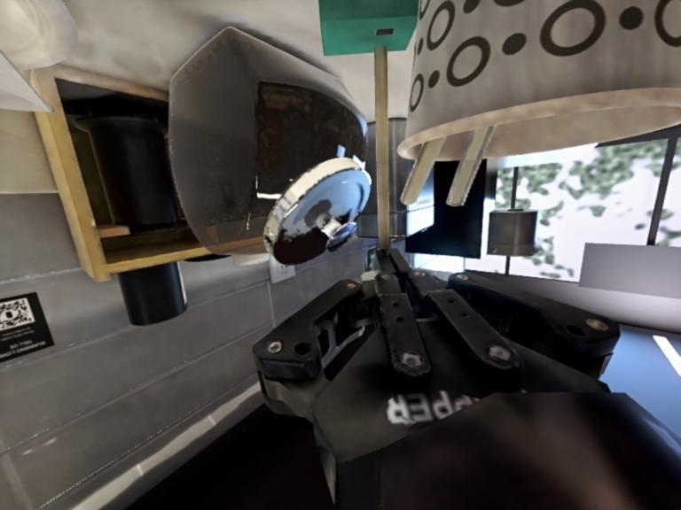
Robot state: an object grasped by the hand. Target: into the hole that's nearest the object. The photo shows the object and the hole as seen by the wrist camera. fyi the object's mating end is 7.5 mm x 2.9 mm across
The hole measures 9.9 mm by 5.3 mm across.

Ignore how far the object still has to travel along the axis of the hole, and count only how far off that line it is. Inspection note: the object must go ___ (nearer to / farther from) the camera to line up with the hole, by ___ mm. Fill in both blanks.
Nearer to, 3.1 mm
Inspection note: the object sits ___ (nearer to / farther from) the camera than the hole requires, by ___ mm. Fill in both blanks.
Farther from, 3.1 mm
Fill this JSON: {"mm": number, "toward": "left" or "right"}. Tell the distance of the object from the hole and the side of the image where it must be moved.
{"mm": 2.6, "toward": "right"}
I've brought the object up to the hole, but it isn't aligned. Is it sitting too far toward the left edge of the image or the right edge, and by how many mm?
The left edge, 2.6 mm
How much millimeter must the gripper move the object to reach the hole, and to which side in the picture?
2.6 mm to the right
